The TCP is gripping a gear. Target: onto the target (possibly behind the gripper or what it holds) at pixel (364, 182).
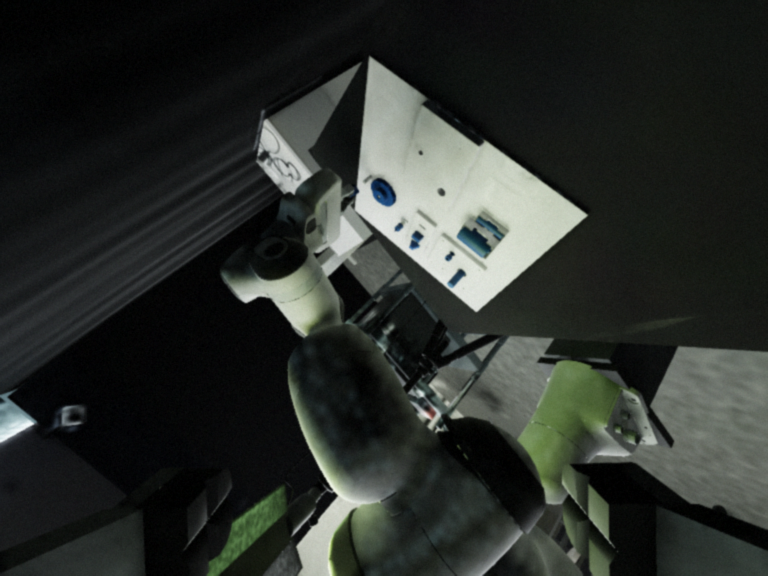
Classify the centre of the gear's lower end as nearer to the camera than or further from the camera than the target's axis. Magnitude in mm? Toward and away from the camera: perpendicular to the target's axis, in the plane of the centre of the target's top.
Unclear from this view: probably between 4.0 mm further and 20.0 mm further. I'd look again from closer, or from another side.
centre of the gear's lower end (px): (355, 188)
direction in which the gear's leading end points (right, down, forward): [0.65, -0.66, 0.37]
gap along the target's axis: 19.8 mm
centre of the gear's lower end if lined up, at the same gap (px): (357, 187)
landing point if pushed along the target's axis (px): (361, 183)
